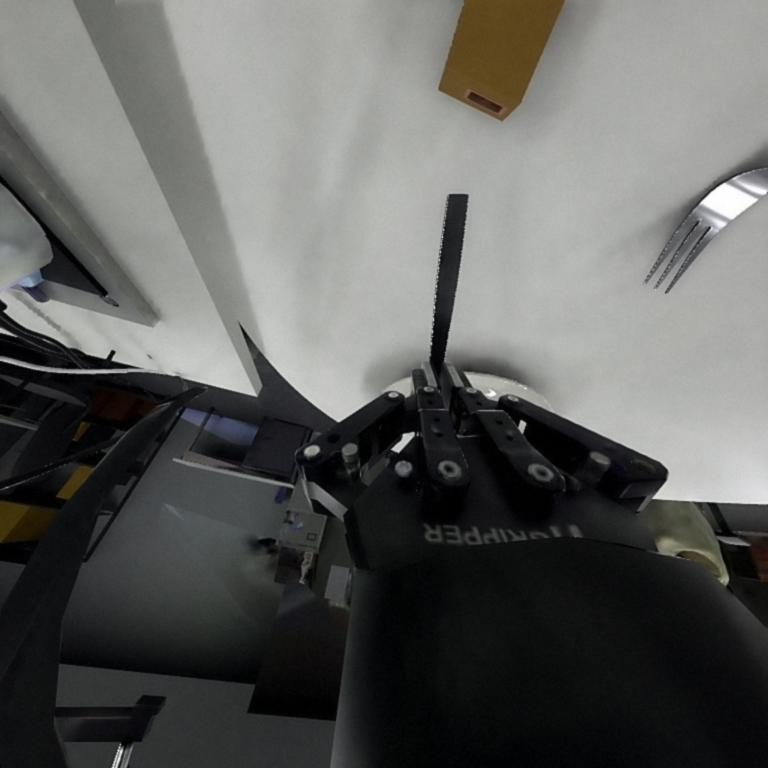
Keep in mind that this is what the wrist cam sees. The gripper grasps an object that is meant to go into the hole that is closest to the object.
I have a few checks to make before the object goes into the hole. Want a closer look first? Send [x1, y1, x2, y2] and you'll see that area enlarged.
[350, 50, 650, 350]
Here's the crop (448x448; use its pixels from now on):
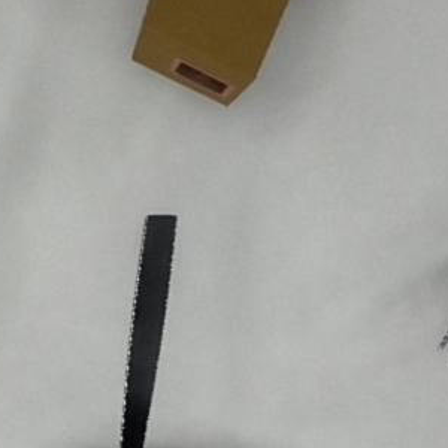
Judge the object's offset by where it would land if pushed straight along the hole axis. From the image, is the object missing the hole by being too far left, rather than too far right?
No
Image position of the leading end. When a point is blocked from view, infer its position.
[161, 215]
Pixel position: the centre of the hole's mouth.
[201, 78]
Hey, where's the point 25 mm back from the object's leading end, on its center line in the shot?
[150, 302]
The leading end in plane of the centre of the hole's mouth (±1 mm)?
no
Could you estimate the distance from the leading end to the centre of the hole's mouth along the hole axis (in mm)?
31.2
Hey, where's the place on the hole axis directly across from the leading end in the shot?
[151, 212]
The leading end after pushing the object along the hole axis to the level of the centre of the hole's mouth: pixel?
[212, 82]
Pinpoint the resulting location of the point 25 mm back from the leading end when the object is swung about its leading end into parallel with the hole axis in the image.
[129, 298]
